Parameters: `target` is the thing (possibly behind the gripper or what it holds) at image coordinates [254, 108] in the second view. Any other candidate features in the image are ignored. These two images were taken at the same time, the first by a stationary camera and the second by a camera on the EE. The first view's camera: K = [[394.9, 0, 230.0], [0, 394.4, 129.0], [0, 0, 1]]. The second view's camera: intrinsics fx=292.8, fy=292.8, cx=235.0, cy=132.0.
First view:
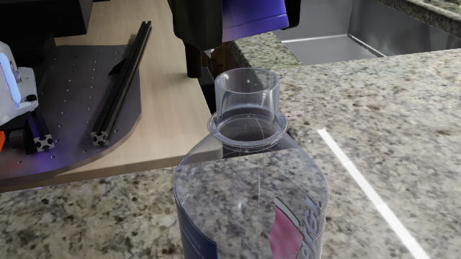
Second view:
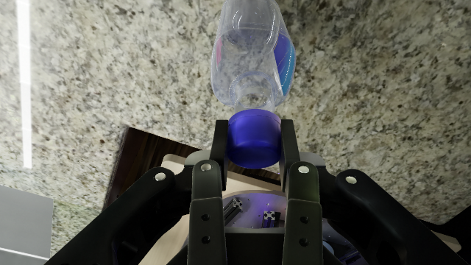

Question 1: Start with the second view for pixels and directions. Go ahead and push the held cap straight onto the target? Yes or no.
No. Tilt the held cap's tail end 20.2 degrees toward the viewer, pivoting on its leading end. Then push it straight on.
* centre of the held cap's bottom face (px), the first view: (247,35)
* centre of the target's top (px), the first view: (247,80)
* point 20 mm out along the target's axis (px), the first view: (246,29)
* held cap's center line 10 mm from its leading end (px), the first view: (241,7)
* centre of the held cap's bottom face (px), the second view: (254,125)
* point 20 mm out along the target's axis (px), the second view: (255,127)
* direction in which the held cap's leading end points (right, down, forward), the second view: [0.03, -0.84, 0.54]
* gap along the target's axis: 17 mm
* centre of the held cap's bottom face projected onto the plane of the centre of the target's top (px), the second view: (253,108)
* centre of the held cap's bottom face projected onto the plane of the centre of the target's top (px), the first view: (247,79)
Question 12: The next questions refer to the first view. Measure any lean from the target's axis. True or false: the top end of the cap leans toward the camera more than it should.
False
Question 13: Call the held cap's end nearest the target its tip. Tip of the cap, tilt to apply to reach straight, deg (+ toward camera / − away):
-16.7°
